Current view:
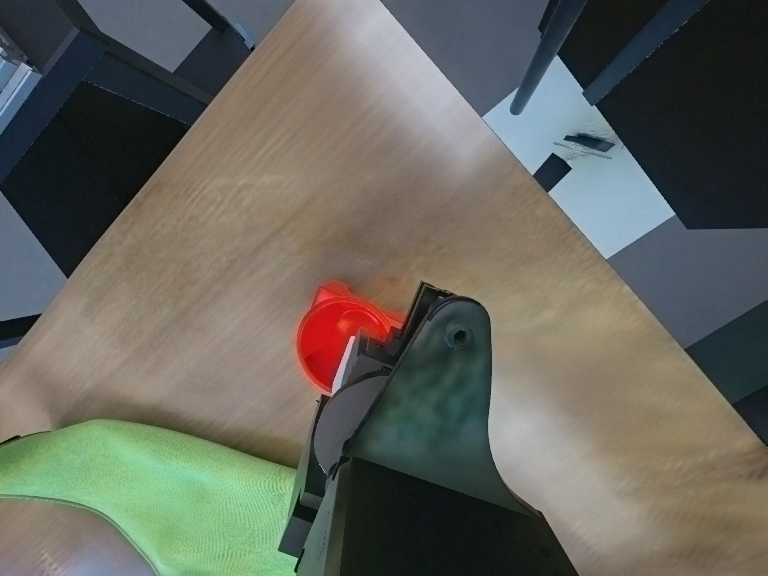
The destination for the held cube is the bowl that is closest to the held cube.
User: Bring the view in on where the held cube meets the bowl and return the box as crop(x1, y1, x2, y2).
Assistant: crop(270, 260, 510, 500)
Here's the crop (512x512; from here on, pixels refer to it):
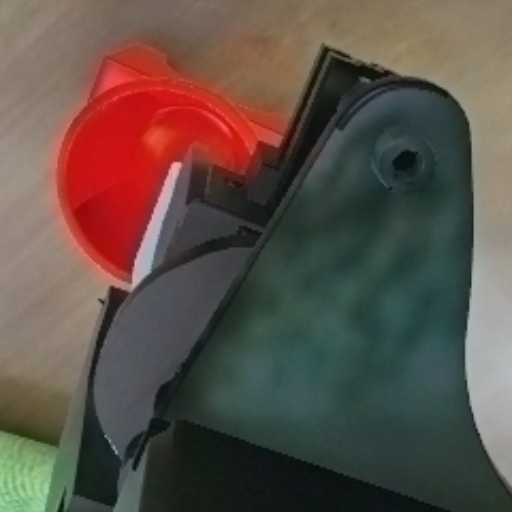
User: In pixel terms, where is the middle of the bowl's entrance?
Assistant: [159, 188]
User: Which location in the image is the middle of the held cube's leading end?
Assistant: [210, 230]
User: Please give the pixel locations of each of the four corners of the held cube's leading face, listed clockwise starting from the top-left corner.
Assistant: [173, 158], [286, 196], [245, 298], [133, 263]
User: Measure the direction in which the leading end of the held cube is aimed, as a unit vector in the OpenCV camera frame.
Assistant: [-0.09, -0.19, 0.98]
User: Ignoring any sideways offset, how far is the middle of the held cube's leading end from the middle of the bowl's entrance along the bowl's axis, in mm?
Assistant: 8.3 mm
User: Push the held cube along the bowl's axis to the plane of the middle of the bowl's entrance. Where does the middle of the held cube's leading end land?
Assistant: [219, 215]
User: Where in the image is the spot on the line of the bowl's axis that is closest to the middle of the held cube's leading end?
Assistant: [147, 201]
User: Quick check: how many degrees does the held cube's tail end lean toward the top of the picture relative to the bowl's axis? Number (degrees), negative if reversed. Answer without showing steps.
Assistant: -2
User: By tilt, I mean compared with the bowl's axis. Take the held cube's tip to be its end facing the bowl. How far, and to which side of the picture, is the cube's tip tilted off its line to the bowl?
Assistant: 16° to the left
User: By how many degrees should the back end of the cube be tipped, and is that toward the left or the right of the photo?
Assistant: 16°, toward the left.
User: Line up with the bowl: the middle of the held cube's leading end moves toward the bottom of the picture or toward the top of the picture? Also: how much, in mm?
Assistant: Up, 5.0 mm
